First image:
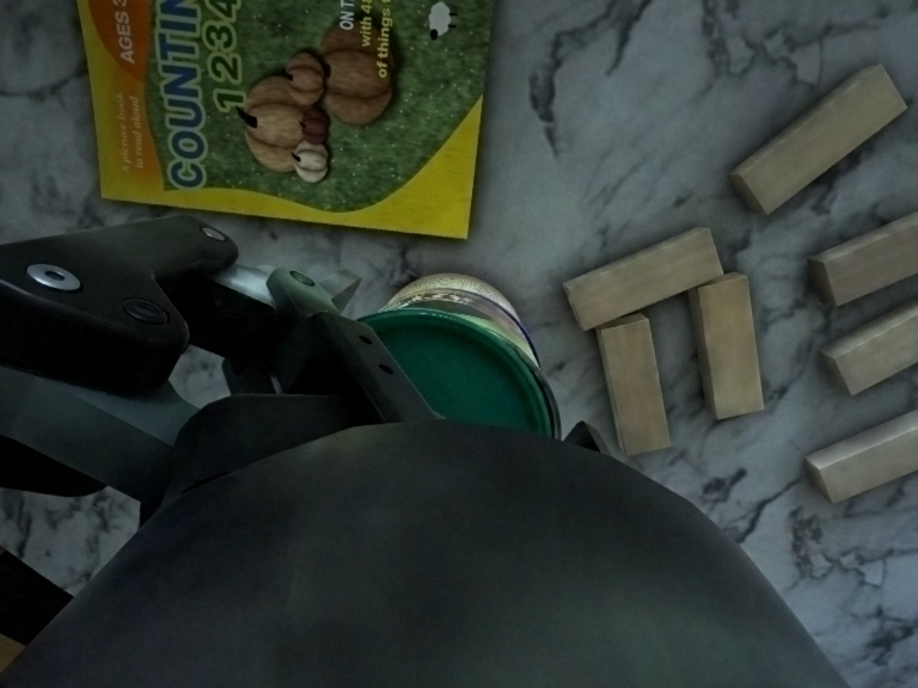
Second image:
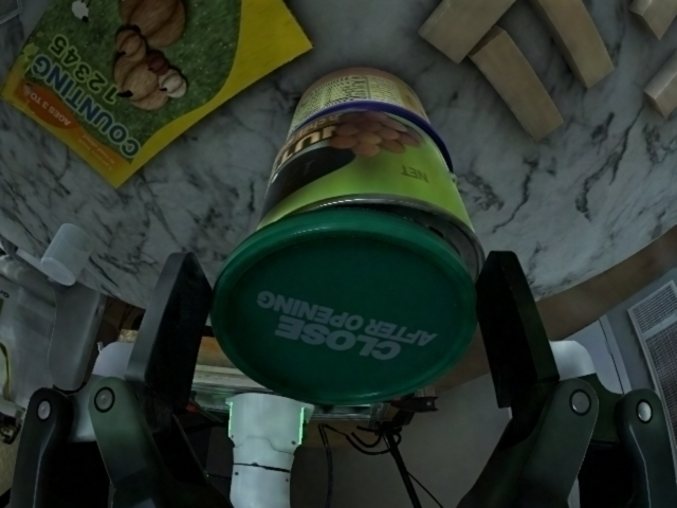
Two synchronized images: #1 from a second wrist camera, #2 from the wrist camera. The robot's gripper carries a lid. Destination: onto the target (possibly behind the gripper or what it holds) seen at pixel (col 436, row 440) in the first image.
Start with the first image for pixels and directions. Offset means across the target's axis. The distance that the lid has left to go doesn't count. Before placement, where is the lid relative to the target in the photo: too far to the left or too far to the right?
It's too far to the left.
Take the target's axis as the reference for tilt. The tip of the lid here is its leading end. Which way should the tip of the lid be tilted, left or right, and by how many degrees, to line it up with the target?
Right, 5.4 degrees
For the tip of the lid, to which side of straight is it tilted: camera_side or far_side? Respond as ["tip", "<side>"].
["tip", "far_side"]
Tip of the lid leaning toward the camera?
No
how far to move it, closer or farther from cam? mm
farther, 2.7 mm
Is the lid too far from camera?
No
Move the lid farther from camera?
Yes
